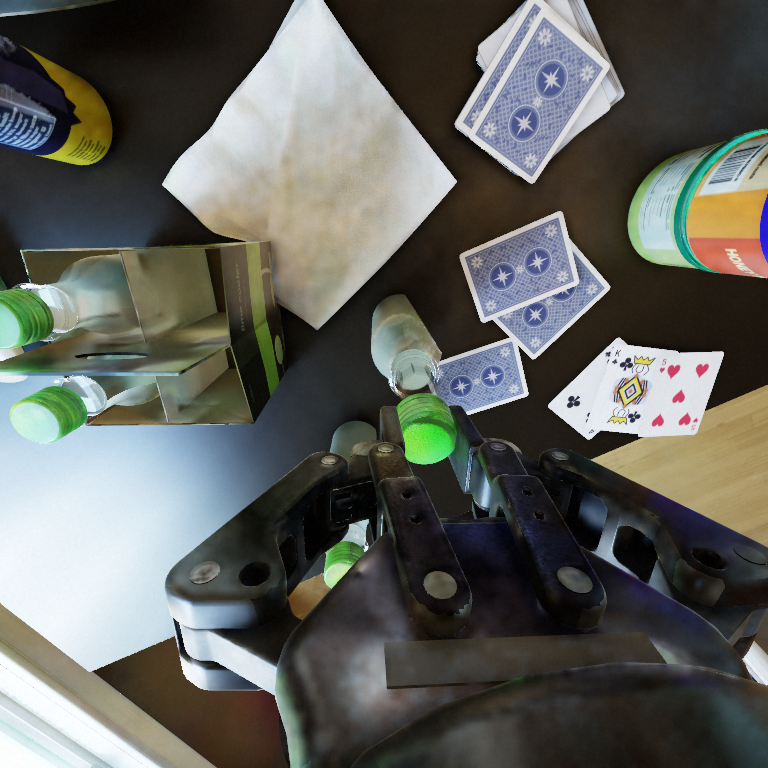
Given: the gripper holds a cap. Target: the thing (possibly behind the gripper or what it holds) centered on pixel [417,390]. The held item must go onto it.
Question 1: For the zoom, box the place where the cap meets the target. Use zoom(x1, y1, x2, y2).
zoom(330, 350, 460, 480)
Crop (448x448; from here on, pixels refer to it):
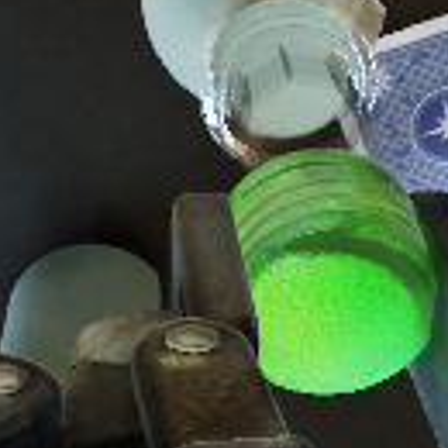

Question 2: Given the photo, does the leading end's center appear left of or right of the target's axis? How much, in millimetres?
Left, 1.6 mm

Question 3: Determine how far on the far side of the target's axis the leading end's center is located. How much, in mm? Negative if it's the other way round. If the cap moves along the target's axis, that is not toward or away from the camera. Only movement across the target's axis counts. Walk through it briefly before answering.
Leading end at (314, 230), target at (302, 138)
Gap along the axis ≈ 26.0 mm
Pushed straight on, it lands at (295, 151)
Its miss has a component of 10.2 px away from the camera
Scale that way ≈ 6.23 px/mm
Offset = 10.2 / 6.23 = 1.6 mm
Answer: 1.6

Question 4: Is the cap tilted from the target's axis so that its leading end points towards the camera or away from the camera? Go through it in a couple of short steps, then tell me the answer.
Leading end at (314, 230)
10 mm back along its center line: (326, 278)
If it were straight, that would be at (324, 267)
The difference has a component of 11.7 px away from the camera
At about 7.22 px/mm, that's 11.7 / 7.22 = 1.6 mm
Its rear end leans asin(1.6 / 10) = 9° that way, so its leading end points towards the camera
Answer: Towards
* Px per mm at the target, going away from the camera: 6.3
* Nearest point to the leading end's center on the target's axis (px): (323, 216)
